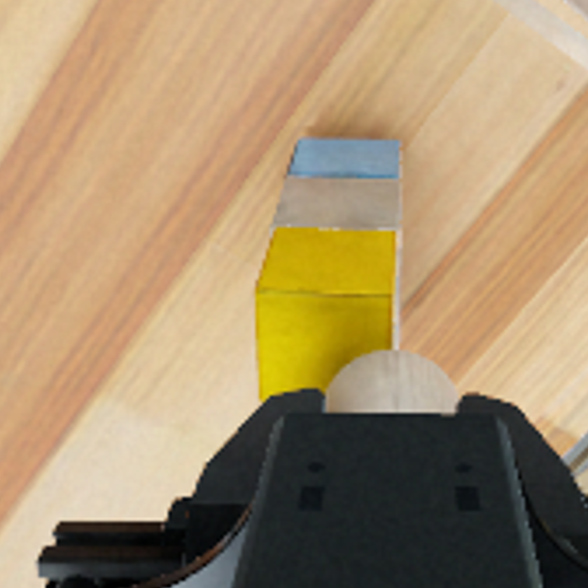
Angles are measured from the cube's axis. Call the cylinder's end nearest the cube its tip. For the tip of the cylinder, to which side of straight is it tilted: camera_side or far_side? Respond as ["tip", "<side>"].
["tip", "far_side"]
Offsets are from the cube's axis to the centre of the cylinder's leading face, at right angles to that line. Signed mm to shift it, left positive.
15 mm
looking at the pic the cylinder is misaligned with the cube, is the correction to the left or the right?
to the left
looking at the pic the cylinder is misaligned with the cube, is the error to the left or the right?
to the right
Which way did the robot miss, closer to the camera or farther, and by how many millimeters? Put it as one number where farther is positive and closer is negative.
+10 mm
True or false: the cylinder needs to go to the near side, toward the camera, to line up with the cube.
True
